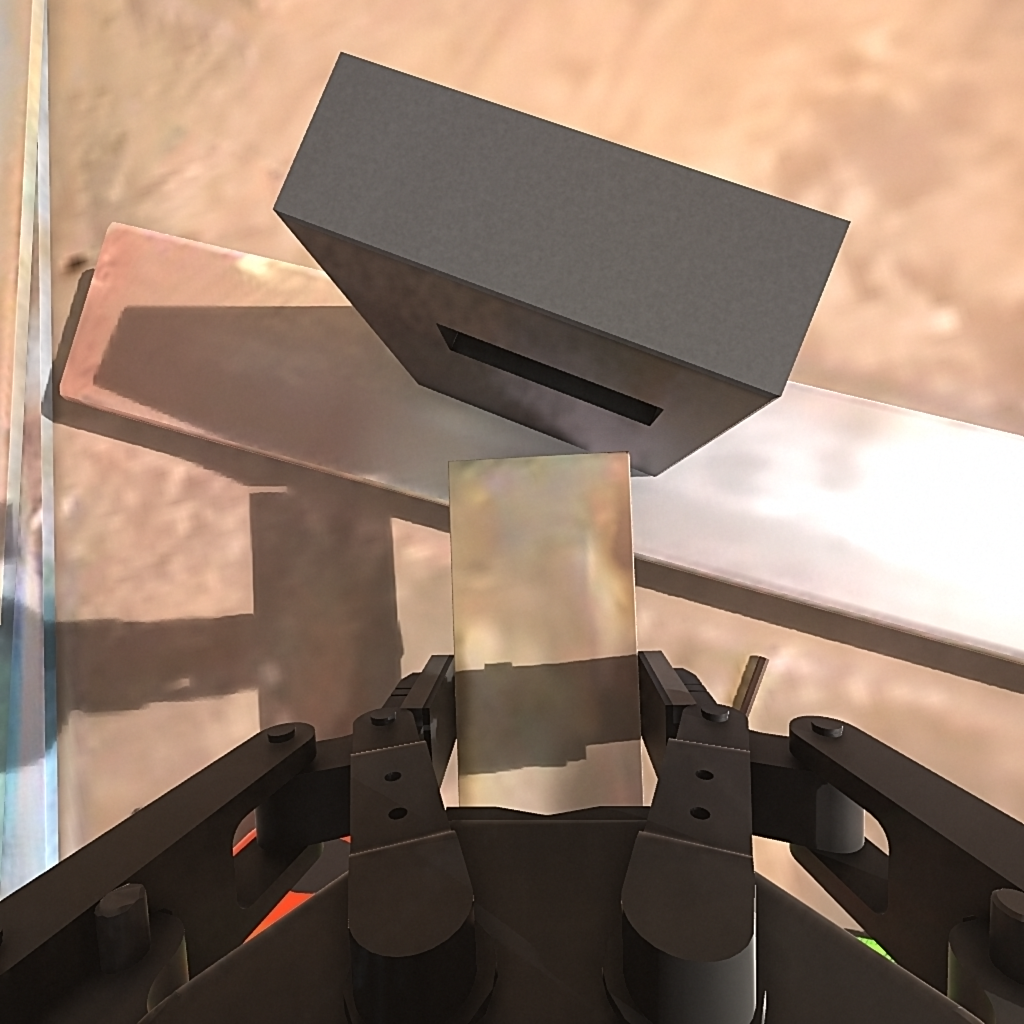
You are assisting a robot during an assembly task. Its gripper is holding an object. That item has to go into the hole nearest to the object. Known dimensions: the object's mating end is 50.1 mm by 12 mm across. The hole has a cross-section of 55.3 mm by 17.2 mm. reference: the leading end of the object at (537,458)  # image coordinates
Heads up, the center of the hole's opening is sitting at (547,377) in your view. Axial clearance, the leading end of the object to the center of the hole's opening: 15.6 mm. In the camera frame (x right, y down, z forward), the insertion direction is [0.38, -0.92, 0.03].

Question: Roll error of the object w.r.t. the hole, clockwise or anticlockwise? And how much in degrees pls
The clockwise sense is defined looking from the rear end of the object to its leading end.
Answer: Clockwise, 1°
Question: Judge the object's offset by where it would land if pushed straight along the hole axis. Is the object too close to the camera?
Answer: No.
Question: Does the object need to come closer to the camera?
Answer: Yes.
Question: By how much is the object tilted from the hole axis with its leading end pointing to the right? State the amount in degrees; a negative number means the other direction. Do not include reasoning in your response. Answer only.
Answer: -25
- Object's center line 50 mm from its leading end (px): (546,634)
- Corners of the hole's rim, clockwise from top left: (435,322), (664,409), (649,426), (449,349)
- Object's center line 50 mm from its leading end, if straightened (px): (470,621)
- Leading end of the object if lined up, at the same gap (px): (522,436)
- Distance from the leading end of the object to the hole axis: 25 mm
